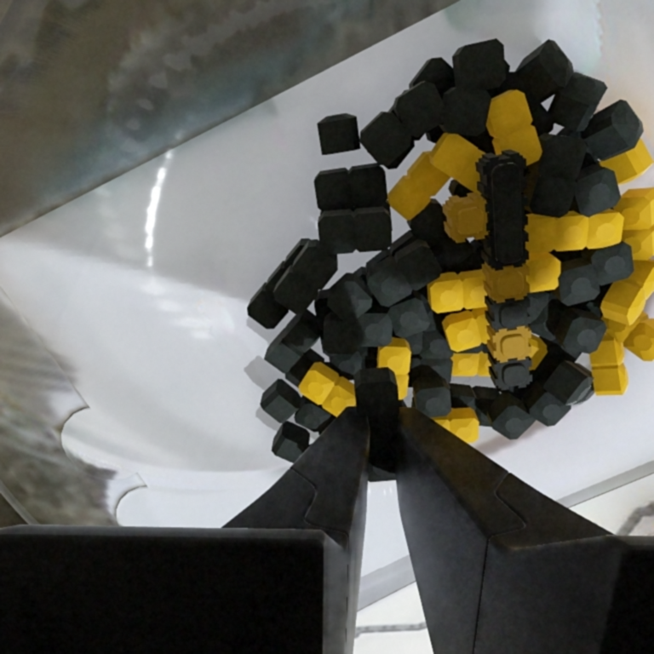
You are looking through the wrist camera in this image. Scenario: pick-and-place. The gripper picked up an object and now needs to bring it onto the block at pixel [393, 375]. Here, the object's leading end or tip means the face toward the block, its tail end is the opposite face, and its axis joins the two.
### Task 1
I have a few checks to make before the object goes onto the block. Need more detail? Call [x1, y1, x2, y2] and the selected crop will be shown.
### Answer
[290, 330, 450, 490]
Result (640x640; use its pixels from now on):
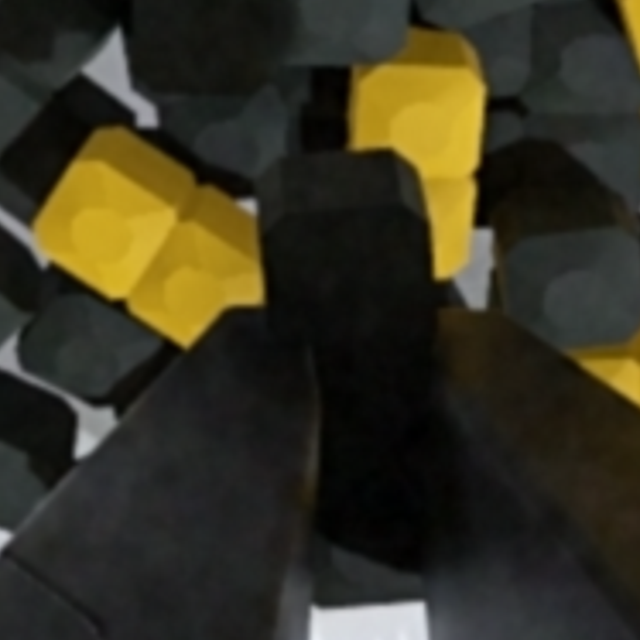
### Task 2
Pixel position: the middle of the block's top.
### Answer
(415, 181)
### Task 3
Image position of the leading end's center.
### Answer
(350, 348)
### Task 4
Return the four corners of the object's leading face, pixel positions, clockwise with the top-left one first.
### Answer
(251, 158), (417, 143), (444, 525), (289, 538)
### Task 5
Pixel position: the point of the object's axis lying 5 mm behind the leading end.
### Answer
(358, 399)
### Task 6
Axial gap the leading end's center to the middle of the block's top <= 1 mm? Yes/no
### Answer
No
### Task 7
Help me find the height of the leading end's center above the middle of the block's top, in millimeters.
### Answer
16.9 mm
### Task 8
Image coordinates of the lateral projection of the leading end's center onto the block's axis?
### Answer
(444, 336)
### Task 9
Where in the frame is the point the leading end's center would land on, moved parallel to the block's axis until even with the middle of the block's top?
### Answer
(333, 192)
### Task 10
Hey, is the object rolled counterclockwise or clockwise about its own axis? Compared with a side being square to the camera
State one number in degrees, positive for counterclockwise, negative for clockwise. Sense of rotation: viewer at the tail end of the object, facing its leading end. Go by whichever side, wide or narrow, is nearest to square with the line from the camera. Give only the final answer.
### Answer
-3
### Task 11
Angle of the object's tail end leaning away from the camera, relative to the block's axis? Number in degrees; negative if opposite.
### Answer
-3
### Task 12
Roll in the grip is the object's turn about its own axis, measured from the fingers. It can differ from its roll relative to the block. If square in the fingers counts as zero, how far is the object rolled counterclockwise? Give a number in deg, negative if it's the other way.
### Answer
+7
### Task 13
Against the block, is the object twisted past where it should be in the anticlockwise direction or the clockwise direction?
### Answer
anticlockwise
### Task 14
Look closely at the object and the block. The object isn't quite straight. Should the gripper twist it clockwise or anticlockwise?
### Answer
clockwise
